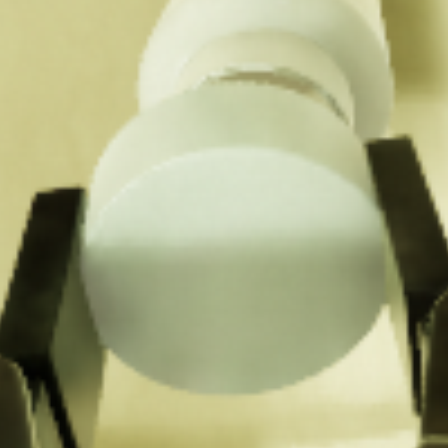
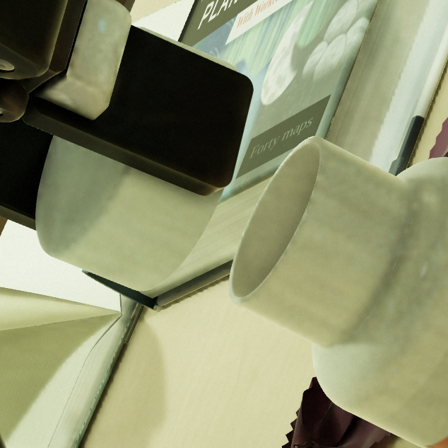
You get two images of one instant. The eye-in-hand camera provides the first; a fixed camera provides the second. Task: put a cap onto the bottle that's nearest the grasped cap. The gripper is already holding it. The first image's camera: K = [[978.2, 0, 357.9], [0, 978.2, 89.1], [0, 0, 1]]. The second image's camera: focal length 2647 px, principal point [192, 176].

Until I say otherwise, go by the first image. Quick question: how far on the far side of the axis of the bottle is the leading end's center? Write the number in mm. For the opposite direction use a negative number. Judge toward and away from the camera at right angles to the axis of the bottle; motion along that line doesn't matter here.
0
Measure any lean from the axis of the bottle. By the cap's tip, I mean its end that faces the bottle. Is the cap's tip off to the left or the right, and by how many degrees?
The left, 7°
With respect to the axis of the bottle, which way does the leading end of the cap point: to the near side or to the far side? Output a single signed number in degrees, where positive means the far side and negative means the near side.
-5
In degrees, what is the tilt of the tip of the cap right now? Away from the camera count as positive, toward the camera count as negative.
-5°
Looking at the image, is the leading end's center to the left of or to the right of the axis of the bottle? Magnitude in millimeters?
Left, 2 mm
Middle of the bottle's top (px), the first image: [257, 154]
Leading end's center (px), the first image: [236, 207]
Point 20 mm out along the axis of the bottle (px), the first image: [249, 210]
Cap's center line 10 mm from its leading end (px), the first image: [238, 246]
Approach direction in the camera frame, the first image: [-0.03, -0.37, 0.93]
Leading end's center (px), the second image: [181, 175]
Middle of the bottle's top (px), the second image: [274, 219]
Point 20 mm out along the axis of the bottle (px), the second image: [178, 170]
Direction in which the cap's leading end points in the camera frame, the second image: [0.86, 0.35, 0.36]
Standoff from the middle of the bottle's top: 19 mm
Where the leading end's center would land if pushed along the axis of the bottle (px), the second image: [270, 221]
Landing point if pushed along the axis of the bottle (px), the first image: [245, 155]
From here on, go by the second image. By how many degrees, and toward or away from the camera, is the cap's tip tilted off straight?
8 degrees, away from the camera.
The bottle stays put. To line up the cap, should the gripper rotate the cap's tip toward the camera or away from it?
Rotate the tip 8° toward the camera.
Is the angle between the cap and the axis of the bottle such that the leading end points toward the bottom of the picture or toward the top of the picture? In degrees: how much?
Up, 4°
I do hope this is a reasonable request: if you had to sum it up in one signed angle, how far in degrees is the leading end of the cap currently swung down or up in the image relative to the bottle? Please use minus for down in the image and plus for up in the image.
+4°
